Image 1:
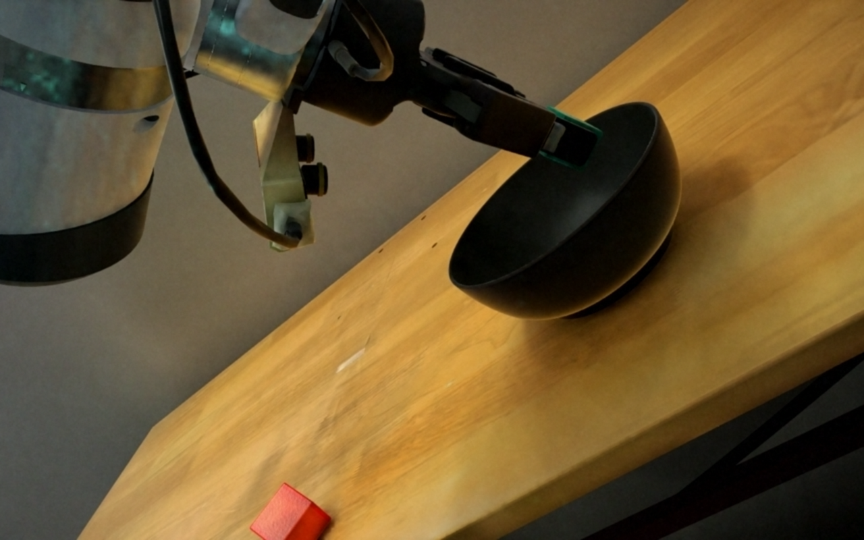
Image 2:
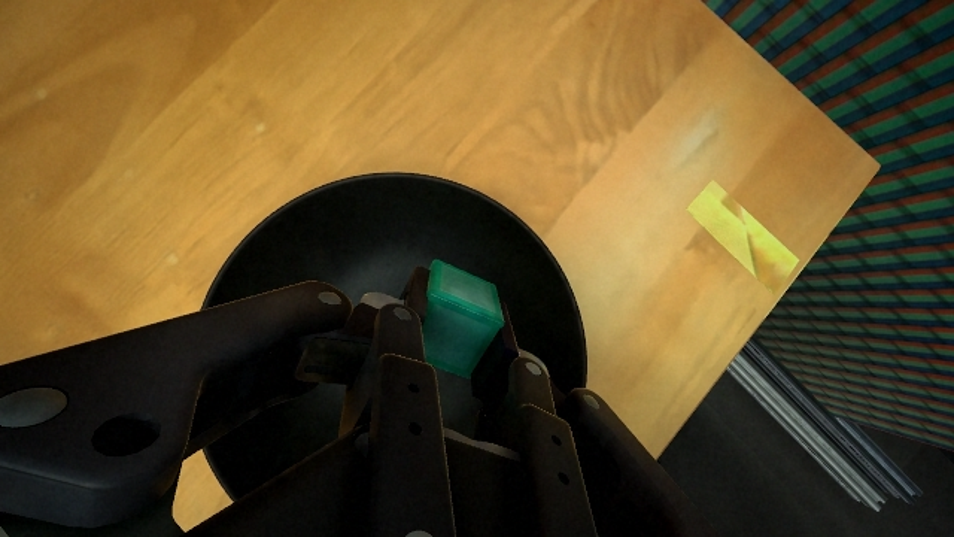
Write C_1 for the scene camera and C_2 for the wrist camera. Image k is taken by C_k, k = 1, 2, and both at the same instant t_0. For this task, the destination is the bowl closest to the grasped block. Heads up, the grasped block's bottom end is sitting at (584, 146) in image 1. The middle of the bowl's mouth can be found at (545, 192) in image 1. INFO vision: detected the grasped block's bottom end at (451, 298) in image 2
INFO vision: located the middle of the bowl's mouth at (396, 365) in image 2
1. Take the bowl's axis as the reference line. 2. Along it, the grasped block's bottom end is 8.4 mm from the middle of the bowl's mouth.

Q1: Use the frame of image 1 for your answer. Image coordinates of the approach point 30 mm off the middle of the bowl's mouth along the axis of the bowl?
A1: (516, 158)
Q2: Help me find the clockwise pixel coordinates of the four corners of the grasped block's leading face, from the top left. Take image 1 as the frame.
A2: (584, 121), (604, 132), (583, 173), (565, 160)
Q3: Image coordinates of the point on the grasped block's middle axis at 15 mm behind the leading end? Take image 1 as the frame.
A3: (564, 138)
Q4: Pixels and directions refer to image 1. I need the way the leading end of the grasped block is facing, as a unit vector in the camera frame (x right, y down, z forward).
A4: [0.89, 0.28, 0.37]
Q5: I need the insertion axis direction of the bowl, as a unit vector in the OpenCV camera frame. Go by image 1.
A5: [0.67, 0.68, 0.29]
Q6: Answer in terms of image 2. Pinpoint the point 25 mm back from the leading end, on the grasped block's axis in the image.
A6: (451, 331)
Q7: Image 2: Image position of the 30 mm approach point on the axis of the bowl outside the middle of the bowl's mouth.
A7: (383, 383)
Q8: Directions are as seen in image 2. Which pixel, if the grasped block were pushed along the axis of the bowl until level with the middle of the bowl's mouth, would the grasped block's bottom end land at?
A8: (451, 297)
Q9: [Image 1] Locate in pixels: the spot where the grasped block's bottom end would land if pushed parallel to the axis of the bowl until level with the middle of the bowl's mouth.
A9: (592, 156)
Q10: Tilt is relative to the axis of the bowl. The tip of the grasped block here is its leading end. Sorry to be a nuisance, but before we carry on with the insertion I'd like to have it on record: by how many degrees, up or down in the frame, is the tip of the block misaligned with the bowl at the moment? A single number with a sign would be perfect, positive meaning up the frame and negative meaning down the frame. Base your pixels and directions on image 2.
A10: +27°
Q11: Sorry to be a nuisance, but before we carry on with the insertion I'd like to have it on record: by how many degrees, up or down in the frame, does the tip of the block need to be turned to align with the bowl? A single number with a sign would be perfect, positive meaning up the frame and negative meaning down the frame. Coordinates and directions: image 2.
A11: -27°
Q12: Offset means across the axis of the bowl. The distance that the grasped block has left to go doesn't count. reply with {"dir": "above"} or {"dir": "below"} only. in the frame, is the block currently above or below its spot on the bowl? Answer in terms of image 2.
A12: {"dir": "above"}
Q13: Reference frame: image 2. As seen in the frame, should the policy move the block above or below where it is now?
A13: Below
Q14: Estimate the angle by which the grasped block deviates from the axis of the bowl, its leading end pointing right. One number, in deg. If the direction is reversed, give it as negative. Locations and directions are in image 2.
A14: 1
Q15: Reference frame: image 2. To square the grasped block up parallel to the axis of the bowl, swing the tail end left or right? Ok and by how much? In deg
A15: Right, 1 degree
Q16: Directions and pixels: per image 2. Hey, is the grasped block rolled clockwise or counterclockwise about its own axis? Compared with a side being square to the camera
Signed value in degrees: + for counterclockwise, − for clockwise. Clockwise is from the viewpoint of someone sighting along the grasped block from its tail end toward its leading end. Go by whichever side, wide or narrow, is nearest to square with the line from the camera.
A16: -25
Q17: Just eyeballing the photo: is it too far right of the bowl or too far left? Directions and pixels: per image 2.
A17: It's too far right.
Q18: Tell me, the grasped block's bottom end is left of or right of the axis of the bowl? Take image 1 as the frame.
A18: Right
